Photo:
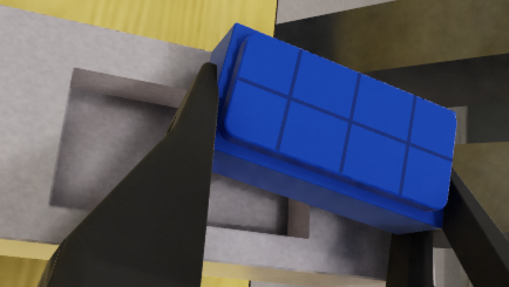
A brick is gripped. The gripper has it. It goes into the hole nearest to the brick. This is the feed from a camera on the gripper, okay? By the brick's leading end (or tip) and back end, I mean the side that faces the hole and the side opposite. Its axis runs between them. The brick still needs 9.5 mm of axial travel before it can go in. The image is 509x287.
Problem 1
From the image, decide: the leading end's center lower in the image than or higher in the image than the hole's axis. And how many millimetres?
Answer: Higher, 3.5 mm
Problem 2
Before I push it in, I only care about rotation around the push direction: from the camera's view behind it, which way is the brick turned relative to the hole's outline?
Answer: Clockwise
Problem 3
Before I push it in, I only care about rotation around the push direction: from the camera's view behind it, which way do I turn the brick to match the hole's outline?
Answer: Counterclockwise
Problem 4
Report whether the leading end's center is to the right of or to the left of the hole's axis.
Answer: Right
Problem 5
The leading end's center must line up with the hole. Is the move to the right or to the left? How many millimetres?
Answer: Left, 28.7 mm
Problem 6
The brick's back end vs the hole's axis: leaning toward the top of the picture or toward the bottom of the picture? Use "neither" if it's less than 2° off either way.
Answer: Down
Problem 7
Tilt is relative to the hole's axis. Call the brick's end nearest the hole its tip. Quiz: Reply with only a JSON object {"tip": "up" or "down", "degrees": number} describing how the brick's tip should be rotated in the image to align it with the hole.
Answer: {"tip": "down", "degrees": 3.8}
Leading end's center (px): (306, 143)
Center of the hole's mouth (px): (193, 155)
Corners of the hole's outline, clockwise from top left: (73, 67), (311, 114), (309, 239), (47, 205)
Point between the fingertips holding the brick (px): (317, 121)
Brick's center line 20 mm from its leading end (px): (342, 125)
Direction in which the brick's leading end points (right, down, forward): [-0.34, 0.27, 0.90]
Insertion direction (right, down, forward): [-0.35, 0.33, 0.88]
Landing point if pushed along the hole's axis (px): (291, 153)
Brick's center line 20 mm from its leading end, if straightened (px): (342, 120)
